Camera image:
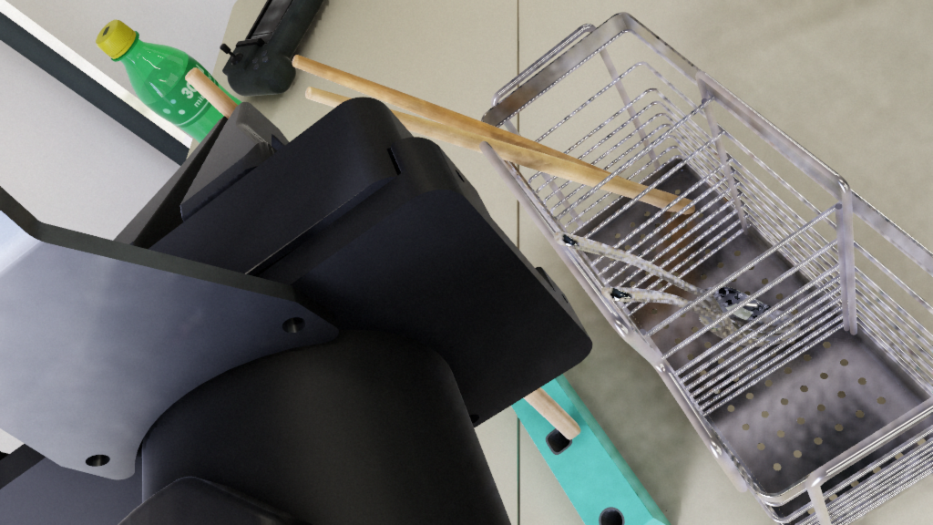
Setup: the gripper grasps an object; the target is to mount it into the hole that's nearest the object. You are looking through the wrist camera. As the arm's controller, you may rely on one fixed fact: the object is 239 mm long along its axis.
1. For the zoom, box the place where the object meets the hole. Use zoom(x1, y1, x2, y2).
zoom(520, 370, 620, 470)
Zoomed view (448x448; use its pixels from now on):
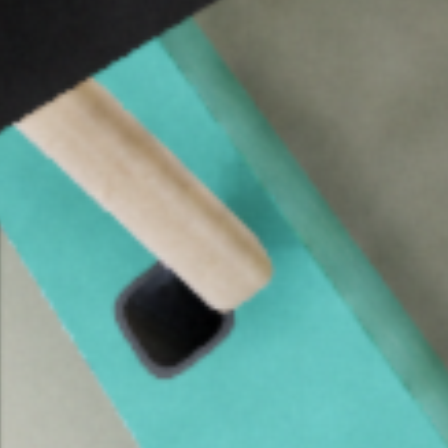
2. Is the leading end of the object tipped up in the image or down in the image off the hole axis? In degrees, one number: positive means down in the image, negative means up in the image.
9
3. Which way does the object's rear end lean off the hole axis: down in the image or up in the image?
Up
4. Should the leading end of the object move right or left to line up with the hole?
Left
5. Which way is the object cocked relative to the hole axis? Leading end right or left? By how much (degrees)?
Right, 4°
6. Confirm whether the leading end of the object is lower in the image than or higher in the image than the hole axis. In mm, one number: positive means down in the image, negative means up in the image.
-3
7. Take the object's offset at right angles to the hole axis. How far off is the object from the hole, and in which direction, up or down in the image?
3 mm up
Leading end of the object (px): (234, 270)
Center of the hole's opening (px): (173, 314)
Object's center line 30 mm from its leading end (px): (112, 157)
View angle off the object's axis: 34°
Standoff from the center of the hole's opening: 2 mm
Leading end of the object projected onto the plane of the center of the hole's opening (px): (240, 275)
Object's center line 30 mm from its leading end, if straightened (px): (130, 198)
